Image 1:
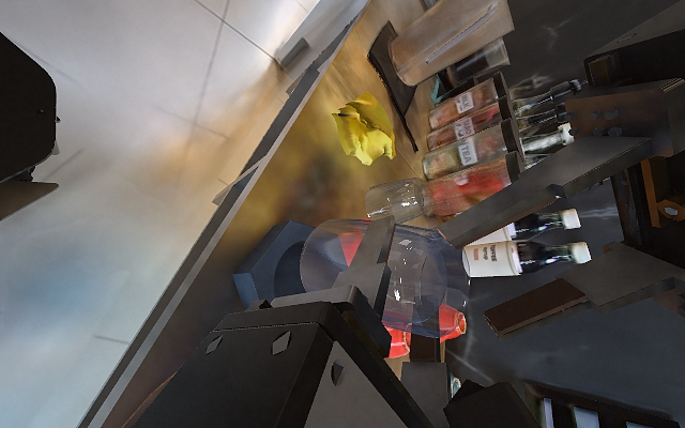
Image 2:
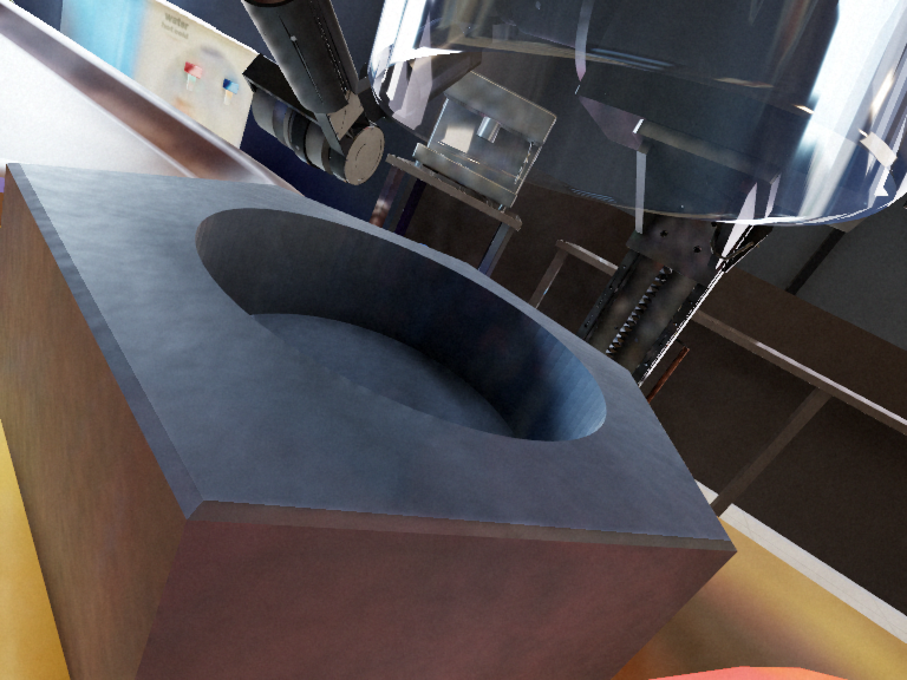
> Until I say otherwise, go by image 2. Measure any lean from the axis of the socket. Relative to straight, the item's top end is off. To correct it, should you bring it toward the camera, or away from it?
toward
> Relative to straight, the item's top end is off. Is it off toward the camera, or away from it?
away
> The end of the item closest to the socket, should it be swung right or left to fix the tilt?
It should be swung left.
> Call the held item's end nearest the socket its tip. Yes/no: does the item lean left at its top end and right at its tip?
yes
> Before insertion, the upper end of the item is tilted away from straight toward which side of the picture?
Left
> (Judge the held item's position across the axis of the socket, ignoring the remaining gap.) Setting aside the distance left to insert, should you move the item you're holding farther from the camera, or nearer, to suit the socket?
Farther
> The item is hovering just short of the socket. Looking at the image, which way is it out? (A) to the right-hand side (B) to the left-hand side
A
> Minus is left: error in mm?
16.2 mm
